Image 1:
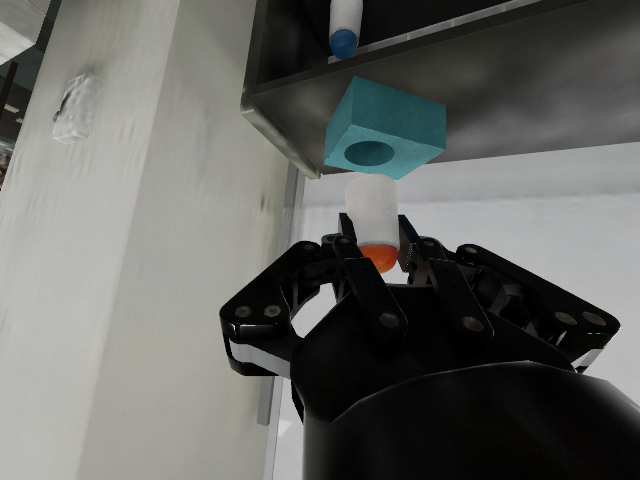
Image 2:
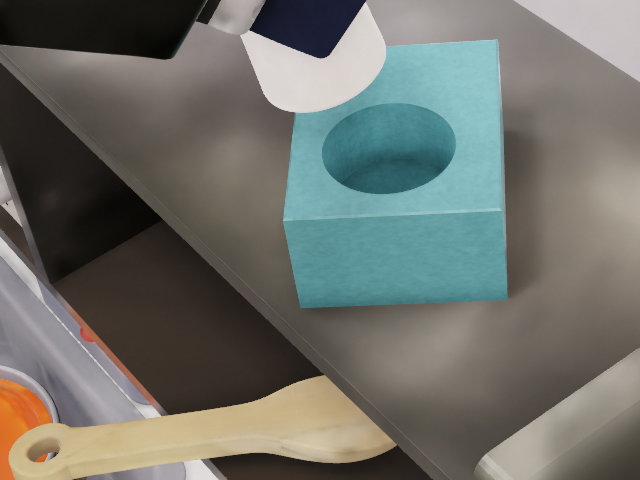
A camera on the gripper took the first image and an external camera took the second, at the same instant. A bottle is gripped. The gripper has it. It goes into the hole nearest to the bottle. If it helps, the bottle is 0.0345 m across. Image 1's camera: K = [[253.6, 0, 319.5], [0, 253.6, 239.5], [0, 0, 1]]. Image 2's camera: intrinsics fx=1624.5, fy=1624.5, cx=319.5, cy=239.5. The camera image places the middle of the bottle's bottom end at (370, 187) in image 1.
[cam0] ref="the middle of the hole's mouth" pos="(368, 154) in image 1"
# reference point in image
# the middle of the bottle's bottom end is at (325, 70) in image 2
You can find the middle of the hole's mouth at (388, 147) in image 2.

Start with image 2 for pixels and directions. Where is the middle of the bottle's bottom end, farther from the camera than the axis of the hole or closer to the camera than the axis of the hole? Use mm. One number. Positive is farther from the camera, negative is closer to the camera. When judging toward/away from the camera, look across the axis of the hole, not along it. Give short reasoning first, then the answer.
Image 2: leading end at (325, 70), hole at (388, 147)
Image 1: leading end at (370, 187), hole at (368, 154)
Let g be the gap along the axis, d the offset away from image 2's camera, and s the offset to the right in image 2
s ≈ -14.0 mm
In image 2 it looks 22.2 mm out along the axis: 0.75 g + 0.67 d + 0.01 s = 22.2
In image 1 it looks 2.0 mm across the axis (right is positive): 0.95 d - 0.3 s = 2.0
Solving: g = 31.9 mm, d = -2.3 mm
So: -2.3
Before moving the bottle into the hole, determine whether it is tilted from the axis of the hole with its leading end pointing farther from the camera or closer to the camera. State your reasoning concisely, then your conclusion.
Leading end at (325, 70)
10 mm back along its center line: (312, 41)
If it were straight, that would be at (320, 40)
The difference has a component of 0.8 px farther from the camera
At about 2.38 px/mm, that's 0.8 / 2.38 = 0.3 mm
Its back end leans asin(0.3 / 10) = 2° that way, so its leading end points closer to the camera
So: closer
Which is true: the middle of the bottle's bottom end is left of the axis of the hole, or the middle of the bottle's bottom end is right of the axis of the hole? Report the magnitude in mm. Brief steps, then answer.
Leading end at (325, 70), hole at (388, 147)
Gap along the axis ≈ 32.1 mm
Pushed straight in, it lands at (339, 160)
Its miss has a component of 50.2 px left
Scale that way ≈ 3.6 px/mm
Offset = 50.2 / 3.6 = 13.9 mm
So: left, 13.9 mm
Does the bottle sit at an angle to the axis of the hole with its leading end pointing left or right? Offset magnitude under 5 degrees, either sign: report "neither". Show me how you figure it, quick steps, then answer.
Leading end at (325, 70)
10 mm back along its center line: (312, 41)
If it were straight, that would be at (320, 40)
The difference has a component of 7.9 px left
At about 3.85 px/mm, that's 7.9 / 3.85 = 2.1 mm
Its back end leans asin(2.1 / 10) = 12° that way, so its leading end points right
So: right
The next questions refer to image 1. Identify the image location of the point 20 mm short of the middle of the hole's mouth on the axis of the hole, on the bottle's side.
(367, 179)
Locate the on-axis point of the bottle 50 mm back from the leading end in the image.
(374, 258)
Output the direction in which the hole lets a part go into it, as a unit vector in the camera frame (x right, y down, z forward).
[0.08, -0.98, 0.17]
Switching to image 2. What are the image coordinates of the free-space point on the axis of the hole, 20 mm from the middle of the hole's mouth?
(381, 92)
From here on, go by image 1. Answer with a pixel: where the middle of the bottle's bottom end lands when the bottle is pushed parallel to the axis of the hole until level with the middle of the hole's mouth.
(372, 144)
